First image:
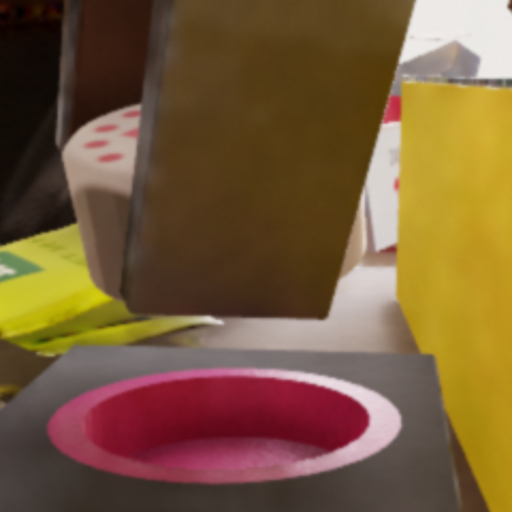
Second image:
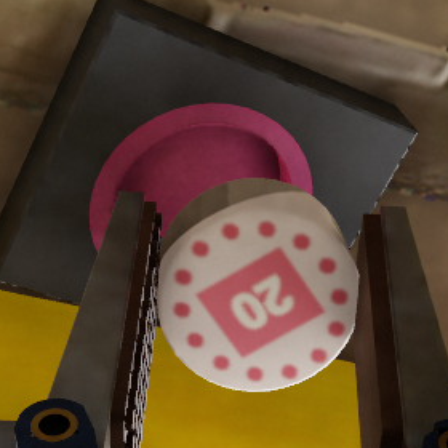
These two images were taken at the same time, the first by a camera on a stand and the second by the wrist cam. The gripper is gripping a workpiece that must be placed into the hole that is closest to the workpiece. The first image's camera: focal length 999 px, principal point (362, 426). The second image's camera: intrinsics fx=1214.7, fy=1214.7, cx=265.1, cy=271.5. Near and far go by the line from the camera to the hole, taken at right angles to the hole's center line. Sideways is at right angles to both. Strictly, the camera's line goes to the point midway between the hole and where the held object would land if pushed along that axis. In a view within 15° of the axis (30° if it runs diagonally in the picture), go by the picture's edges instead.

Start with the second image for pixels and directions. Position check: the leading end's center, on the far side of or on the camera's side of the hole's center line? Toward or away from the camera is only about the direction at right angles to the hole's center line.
far side
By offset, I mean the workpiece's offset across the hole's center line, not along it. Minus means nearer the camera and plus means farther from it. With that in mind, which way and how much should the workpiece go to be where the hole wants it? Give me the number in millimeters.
-3.7 mm
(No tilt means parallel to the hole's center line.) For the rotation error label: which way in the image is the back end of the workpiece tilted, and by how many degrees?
Left, 5.7°
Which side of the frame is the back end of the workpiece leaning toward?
Left
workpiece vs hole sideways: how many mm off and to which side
3.6 mm, right
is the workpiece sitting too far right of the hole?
yes
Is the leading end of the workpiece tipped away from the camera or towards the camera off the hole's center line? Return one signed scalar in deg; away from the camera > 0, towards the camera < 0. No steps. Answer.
12.5
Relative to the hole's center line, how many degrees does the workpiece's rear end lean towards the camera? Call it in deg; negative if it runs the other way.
12.5
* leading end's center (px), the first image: (228, 251)
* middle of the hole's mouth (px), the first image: (228, 416)
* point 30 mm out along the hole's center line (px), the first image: (222, 176)
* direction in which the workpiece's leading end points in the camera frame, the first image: [0.05, 0.84, 0.54]
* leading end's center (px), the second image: (253, 268)
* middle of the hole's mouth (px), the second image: (203, 208)
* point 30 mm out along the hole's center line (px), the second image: (241, 290)
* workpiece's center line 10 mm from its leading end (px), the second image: (257, 290)
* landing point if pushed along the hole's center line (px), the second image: (226, 215)
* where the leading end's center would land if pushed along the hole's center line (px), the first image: (232, 403)
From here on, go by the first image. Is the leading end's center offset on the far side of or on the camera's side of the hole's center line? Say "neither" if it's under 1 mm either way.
far side
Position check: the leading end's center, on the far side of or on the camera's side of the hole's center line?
far side
